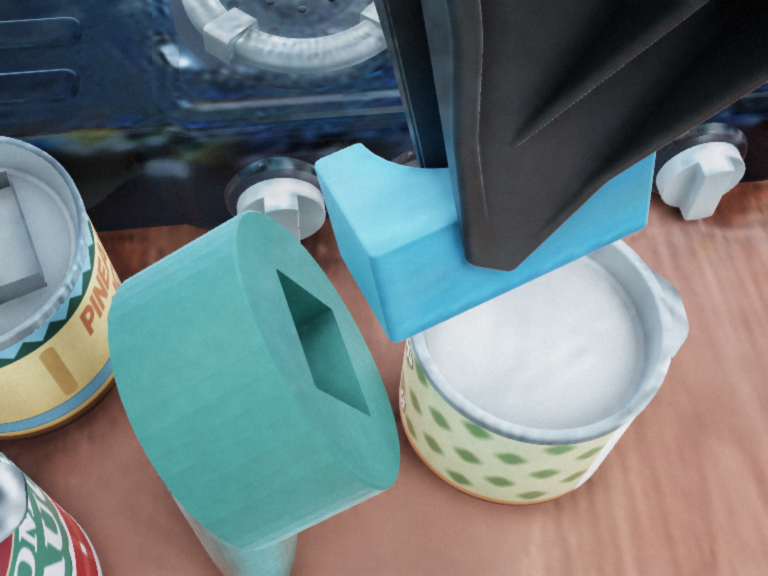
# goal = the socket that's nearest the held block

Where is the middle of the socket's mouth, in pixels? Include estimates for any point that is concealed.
[324, 344]
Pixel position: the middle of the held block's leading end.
[352, 255]
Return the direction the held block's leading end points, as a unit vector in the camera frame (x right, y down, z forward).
[-0.90, 0.41, -0.15]
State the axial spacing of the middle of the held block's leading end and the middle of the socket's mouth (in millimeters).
19.9
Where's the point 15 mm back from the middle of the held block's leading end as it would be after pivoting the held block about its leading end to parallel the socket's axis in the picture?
[415, 219]
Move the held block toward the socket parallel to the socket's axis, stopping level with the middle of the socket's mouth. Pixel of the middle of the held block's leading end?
[271, 299]
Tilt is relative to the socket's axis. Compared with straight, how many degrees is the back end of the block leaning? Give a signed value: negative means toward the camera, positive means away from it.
+19.9°
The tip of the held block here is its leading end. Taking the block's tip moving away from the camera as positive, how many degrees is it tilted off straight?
-19.9°
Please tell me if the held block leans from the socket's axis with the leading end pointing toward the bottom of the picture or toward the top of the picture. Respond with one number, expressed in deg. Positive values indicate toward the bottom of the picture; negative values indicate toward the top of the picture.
-4.1
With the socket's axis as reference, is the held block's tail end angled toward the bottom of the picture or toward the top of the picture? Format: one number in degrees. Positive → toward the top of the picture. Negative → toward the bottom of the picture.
-4.1
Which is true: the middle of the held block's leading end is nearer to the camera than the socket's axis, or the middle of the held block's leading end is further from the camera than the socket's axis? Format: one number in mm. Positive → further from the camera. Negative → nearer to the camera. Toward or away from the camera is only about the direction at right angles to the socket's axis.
-18.7
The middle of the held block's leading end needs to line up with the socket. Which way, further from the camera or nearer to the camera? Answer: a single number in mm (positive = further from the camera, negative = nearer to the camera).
18.7
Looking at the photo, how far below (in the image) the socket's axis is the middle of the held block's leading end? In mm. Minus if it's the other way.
-14.3
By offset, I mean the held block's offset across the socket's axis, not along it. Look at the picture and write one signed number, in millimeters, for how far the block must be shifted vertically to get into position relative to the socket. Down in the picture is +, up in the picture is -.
+14.3 mm
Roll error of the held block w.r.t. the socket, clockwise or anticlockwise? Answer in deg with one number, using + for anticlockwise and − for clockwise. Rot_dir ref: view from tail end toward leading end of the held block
-9.7
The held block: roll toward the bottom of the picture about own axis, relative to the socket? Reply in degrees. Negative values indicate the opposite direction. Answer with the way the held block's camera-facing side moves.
-9.7
